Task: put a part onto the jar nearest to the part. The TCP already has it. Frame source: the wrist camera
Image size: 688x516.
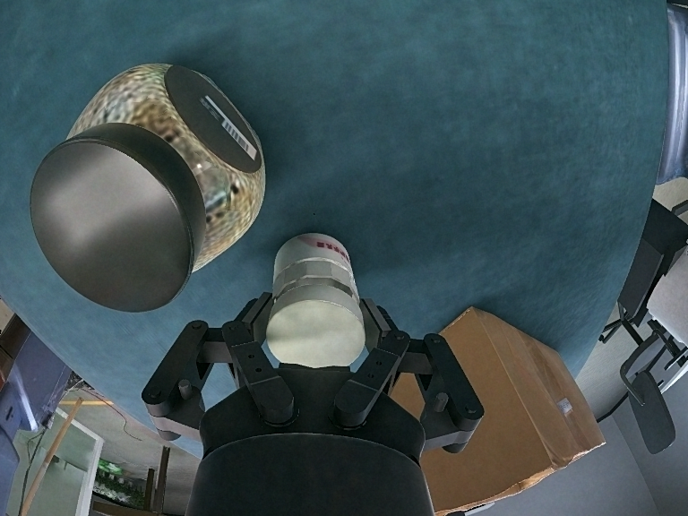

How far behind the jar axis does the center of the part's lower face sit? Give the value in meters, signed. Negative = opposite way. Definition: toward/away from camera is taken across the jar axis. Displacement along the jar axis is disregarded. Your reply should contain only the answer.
0.0044
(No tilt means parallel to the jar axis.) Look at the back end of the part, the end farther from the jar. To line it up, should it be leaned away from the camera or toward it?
Away
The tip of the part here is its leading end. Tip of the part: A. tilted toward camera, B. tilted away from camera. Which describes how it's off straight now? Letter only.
B
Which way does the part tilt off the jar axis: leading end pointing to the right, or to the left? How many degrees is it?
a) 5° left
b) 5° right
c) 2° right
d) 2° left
b
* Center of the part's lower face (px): [316, 322]
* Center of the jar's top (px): [315, 309]
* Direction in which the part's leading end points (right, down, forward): [-0.04, -0.46, 0.89]
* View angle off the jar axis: 45°
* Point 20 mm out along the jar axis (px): [317, 335]
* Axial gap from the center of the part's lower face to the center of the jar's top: 0.0068 m
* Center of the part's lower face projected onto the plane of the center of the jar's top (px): [315, 314]
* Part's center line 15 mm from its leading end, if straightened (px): [318, 342]
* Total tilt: 10°
